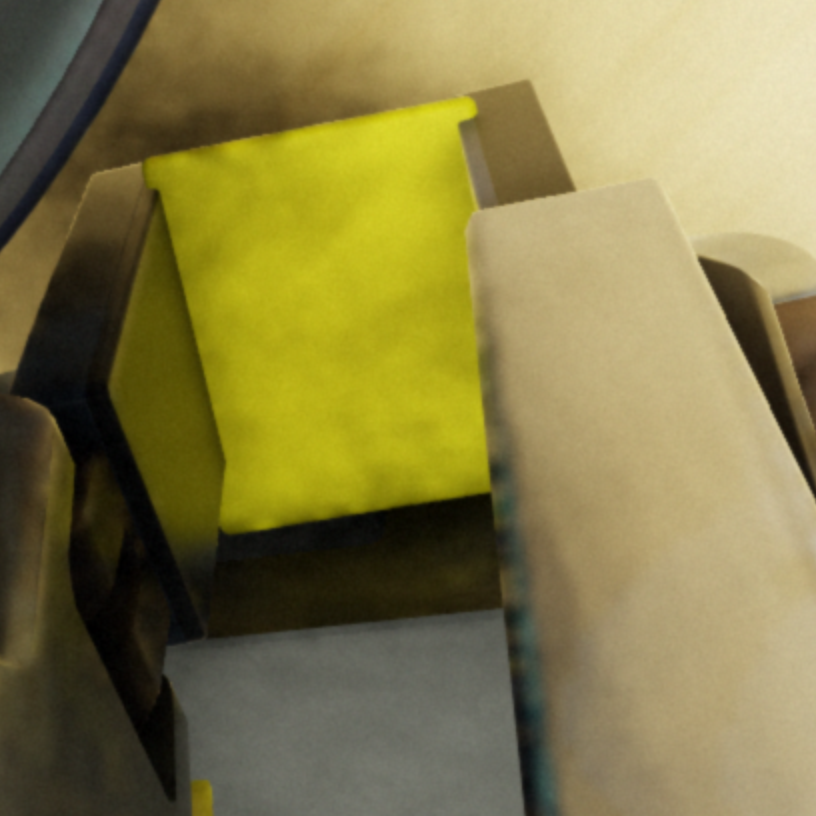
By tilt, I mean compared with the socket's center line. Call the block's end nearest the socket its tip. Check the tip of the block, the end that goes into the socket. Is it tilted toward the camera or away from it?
Toward the camera
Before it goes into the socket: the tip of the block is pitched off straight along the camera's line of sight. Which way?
Toward the lens
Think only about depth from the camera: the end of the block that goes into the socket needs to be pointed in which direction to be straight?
Away from the camera
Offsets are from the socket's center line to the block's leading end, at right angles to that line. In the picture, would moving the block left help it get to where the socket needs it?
Yes
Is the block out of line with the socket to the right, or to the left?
right
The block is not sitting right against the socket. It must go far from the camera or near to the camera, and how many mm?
Far from the camera, by 6.5 mm.
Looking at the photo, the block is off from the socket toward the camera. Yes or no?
Yes
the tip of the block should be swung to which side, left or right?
right
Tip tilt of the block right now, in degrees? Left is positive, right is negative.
+3°
